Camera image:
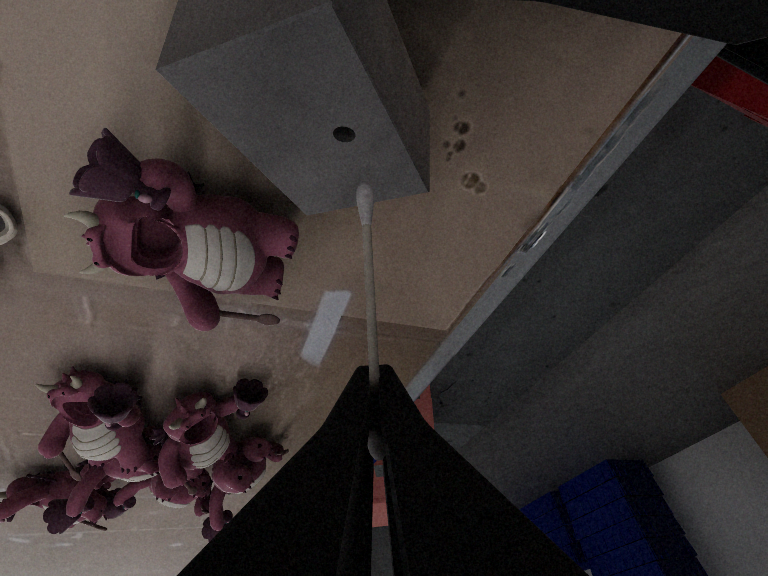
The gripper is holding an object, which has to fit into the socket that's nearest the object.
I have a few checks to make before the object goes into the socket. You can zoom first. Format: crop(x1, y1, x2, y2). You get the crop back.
crop(260, 70, 500, 310)
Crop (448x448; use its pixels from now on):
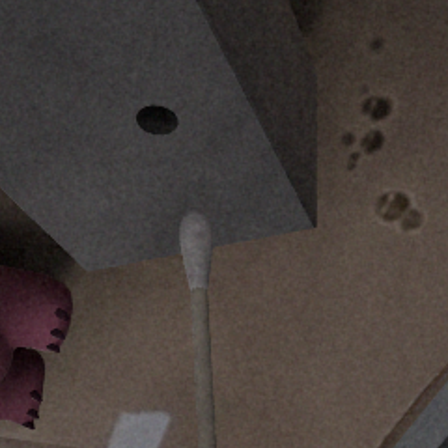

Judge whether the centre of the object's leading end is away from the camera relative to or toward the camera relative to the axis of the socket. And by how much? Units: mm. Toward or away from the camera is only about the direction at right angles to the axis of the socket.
7 mm away

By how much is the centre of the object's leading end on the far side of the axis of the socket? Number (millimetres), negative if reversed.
7

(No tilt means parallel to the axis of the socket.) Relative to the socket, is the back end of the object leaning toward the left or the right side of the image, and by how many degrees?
Toward the right side, 6 degrees

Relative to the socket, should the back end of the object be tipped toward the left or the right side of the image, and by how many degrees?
Toward the left side, 6 degrees

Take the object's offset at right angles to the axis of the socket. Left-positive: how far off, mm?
-7 mm

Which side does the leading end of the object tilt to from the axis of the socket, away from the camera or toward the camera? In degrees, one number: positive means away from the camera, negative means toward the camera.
-1

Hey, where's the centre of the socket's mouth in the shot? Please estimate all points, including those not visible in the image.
(157,120)

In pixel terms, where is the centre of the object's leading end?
(194,209)

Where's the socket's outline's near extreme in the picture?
(157,105)

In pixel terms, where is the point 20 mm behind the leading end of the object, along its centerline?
(201,328)

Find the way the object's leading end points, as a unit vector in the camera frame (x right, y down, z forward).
[-0.06, -0.93, 0.35]

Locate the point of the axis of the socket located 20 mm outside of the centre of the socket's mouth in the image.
(146,235)

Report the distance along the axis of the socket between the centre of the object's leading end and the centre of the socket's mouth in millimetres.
10 mm

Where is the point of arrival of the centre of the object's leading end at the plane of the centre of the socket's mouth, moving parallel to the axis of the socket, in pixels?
(198,155)
